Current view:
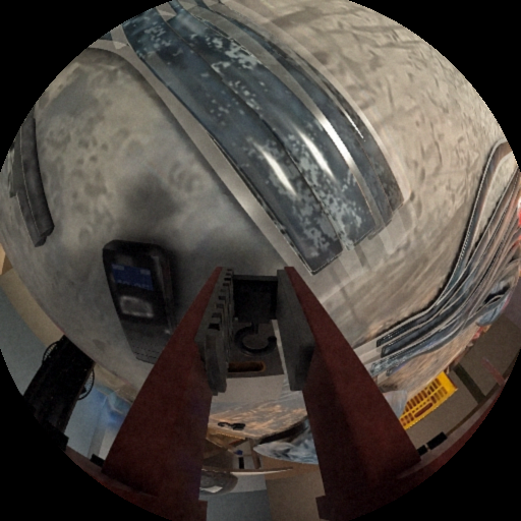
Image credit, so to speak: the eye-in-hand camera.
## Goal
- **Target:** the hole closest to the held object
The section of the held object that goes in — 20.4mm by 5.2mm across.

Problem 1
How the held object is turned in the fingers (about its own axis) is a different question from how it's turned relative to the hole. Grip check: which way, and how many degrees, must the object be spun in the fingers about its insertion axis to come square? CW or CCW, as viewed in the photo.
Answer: CCW 6°

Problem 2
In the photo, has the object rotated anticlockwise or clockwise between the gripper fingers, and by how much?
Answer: It has rotated 6° clockwise between the fingers.

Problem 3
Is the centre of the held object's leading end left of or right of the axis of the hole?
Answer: right

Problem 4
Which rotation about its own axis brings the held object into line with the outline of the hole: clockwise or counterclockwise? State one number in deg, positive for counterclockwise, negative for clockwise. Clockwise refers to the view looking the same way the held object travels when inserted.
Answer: +9

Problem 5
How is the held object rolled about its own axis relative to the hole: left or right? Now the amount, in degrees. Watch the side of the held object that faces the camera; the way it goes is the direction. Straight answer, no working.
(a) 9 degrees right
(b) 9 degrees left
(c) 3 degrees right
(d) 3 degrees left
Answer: b

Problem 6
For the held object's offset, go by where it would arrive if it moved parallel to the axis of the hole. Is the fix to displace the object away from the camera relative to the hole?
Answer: Yes

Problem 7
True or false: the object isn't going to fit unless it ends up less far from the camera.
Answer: False

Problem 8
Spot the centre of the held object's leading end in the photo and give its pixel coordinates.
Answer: (255, 355)

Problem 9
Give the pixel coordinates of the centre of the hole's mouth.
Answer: (244, 367)

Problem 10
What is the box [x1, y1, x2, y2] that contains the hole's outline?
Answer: [225, 361, 263, 372]

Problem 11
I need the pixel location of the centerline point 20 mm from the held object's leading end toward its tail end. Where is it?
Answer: (255, 326)

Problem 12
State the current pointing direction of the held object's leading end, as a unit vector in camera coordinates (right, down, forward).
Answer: [-0.01, 0.93, 0.37]

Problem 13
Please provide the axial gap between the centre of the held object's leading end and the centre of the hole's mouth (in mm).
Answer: 16.5

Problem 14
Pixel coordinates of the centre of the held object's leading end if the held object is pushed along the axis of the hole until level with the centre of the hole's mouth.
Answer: (255, 373)
